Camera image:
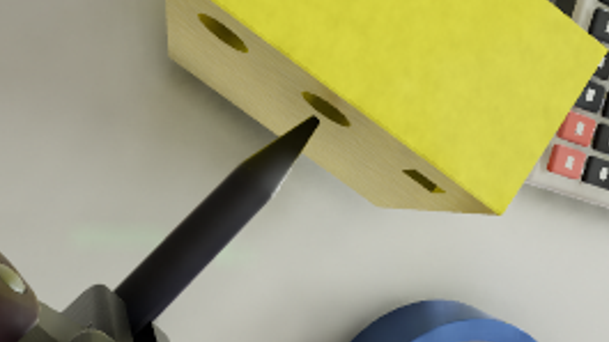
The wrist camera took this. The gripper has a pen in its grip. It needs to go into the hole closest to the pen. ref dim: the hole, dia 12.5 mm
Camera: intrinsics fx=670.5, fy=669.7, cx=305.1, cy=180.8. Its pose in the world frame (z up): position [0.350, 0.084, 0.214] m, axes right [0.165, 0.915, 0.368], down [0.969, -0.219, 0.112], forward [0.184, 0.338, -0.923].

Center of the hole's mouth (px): (326, 109)
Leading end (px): (315, 119)
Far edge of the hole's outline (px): (322, 114)
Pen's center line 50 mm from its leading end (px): (147, 291)
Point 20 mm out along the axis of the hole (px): (272, 186)
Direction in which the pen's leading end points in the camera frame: [0.66, -0.70, 0.27]
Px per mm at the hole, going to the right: 4.7
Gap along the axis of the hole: 2.3 mm
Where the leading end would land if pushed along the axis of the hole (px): (321, 110)
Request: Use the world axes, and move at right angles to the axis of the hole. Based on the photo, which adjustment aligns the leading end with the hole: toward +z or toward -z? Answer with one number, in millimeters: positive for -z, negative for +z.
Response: -3.1
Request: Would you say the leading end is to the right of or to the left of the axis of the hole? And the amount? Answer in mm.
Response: Left, 0.6 mm
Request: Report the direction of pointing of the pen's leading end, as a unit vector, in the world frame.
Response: [-0.52, 0.85, -0.08]
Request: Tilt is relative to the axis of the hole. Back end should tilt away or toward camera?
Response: away
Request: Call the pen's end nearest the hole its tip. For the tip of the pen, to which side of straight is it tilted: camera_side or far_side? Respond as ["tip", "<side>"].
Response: ["tip", "far_side"]
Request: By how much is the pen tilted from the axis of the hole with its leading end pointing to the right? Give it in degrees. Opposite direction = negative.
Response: 9
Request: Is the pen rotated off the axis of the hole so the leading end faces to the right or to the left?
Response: Right
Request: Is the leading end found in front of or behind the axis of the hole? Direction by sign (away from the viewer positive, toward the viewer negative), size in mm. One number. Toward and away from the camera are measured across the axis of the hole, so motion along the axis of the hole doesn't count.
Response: 3.1
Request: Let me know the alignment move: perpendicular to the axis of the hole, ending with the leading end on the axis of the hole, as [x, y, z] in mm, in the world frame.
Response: [-0.4, -0.3, 3.1]
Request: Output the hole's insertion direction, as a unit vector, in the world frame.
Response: [-0.68, 0.74, 0.00]
